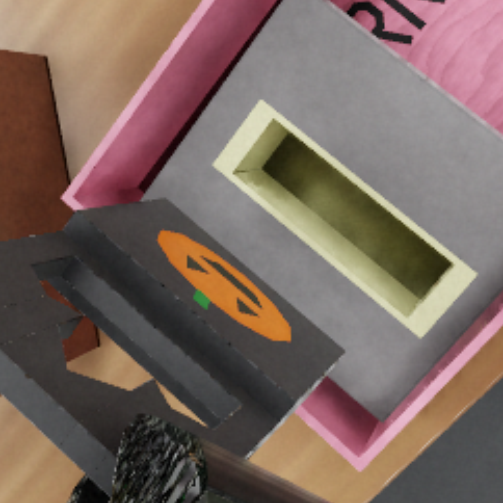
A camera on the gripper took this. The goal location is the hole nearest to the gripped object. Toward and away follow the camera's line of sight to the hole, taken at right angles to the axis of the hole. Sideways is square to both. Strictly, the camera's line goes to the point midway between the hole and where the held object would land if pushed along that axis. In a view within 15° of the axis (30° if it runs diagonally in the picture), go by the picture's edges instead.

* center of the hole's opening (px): (340, 217)
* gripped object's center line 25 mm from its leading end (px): (202, 312)
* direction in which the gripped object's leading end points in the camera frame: [0.34, -0.12, 0.93]
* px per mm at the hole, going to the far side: 3.4
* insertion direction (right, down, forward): [0.33, -0.14, 0.93]

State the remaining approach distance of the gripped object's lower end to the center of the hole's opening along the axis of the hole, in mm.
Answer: Unclear from nearly end-on: probably 16 to 45 mm. A side view would settle it.
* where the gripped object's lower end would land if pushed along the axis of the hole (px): (263, 281)

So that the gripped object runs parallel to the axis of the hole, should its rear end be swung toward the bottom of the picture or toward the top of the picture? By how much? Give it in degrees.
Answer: down, 1°

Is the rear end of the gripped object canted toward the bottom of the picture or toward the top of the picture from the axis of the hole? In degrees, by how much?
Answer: up, 1°

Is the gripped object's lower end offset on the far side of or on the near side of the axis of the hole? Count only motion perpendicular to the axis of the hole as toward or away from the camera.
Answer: far side

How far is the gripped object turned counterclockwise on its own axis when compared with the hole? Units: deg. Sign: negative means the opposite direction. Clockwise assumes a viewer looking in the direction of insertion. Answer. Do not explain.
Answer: 0
